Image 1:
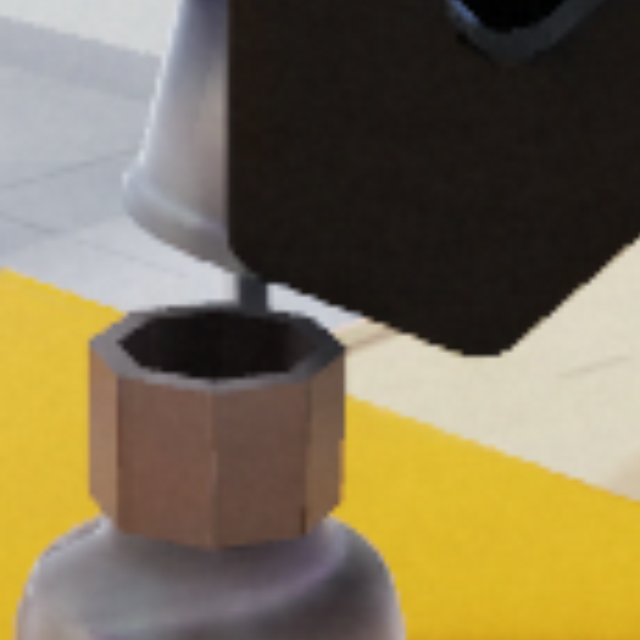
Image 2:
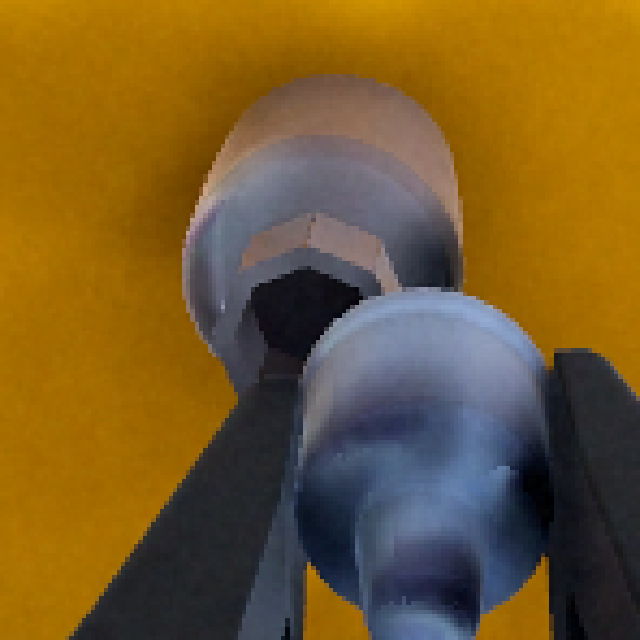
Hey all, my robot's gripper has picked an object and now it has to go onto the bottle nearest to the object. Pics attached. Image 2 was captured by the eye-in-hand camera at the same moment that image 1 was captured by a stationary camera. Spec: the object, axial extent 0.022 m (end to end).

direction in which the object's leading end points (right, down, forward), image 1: [-0.22, 0.88, 0.42]
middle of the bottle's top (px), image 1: [216, 344]
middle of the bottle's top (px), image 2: [306, 337]
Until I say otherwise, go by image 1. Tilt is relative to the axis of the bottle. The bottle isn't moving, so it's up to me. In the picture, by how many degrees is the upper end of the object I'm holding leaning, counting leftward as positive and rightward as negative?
-12°
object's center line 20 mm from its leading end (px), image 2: [424, 607]
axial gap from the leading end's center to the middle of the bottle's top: 3.1 mm
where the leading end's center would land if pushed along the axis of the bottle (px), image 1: [279, 290]
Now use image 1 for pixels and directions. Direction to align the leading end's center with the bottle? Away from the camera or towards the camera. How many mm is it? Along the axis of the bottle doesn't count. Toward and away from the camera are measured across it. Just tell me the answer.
towards, 8.1 mm
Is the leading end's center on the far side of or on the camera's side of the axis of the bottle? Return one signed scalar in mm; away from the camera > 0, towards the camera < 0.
8.1
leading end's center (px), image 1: [280, 234]
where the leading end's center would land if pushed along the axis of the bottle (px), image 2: [428, 382]
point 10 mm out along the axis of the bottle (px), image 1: [219, 149]
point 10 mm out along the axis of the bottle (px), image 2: [293, 393]
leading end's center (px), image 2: [428, 399]
